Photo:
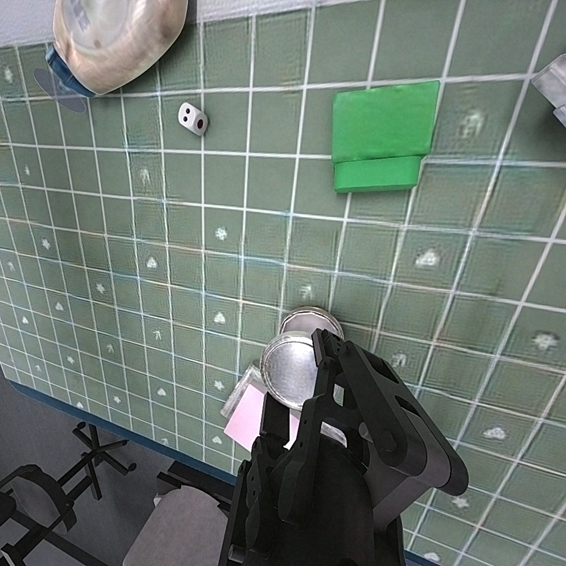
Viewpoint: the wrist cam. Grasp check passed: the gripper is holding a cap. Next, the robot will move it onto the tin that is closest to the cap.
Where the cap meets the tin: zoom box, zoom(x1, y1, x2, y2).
zoom(220, 270, 370, 420)
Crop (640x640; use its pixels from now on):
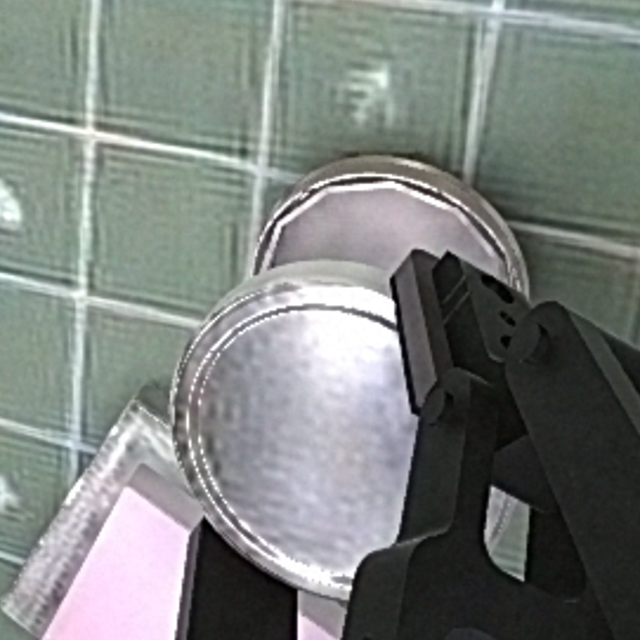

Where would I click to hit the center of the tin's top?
(381, 301)

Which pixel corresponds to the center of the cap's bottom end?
(343, 421)

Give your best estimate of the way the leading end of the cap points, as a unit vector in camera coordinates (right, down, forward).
[0.29, -0.18, 0.94]

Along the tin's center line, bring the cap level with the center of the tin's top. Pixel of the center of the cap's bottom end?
(378, 316)

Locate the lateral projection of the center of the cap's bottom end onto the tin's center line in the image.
(346, 403)

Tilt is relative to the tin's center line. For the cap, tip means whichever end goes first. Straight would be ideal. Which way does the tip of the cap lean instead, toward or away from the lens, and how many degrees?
Away from the lens, 4°

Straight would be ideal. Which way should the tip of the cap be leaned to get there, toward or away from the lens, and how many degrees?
Toward the lens, 4°

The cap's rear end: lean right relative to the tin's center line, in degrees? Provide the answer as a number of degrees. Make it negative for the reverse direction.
-1

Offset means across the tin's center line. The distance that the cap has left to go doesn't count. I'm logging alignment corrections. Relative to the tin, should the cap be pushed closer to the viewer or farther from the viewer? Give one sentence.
It should be pushed closer to the viewer.

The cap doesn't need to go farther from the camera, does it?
No, it doesn't.
